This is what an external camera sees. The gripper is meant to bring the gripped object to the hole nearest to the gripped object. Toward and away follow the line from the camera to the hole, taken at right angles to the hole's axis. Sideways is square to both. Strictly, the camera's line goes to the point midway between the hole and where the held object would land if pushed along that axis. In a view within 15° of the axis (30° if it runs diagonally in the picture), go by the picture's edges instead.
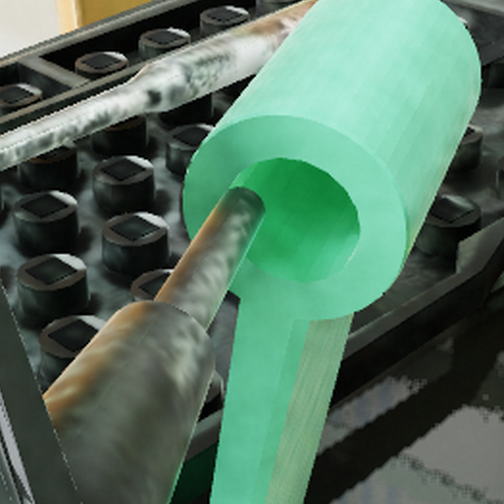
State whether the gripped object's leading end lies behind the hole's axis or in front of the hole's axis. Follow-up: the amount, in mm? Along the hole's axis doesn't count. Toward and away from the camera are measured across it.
0 mm
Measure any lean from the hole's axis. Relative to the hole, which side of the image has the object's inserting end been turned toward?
Left
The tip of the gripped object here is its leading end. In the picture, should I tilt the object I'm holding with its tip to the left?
No
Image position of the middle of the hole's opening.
(291, 221)
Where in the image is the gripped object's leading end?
(242, 207)
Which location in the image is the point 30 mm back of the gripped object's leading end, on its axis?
(130, 402)
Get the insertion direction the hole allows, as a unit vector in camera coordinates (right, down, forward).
[0.36, -0.47, 0.81]
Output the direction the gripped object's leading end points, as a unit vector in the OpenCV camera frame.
[0.32, -0.49, 0.81]
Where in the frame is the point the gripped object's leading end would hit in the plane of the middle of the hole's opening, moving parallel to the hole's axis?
(252, 193)
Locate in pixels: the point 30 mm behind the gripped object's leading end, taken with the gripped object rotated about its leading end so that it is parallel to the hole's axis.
(113, 394)
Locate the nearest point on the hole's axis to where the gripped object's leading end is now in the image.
(282, 236)
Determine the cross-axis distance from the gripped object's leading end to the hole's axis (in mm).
5 mm
